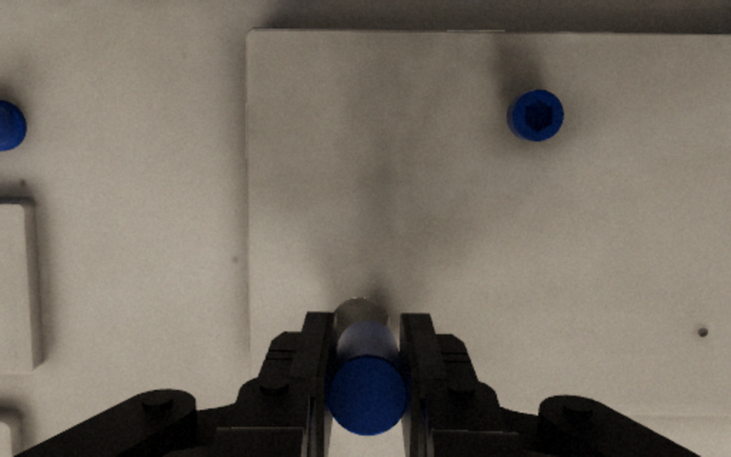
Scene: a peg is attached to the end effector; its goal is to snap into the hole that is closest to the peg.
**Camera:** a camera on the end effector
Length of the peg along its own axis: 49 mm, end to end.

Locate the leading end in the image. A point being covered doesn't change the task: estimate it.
[367, 349]
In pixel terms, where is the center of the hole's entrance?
[360, 326]
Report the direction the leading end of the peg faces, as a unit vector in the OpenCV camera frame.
[0.00, -0.01, 1.00]
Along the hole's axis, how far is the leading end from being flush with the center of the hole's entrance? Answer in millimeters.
8 mm
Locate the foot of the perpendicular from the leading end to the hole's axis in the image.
[359, 335]
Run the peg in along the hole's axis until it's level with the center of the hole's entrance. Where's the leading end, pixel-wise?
[367, 340]
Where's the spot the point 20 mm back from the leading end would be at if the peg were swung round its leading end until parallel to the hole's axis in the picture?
[367, 376]
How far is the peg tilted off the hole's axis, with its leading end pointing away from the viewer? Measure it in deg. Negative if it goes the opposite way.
8
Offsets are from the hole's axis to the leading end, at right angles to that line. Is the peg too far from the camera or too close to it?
Too far from the camera, by 4 mm.
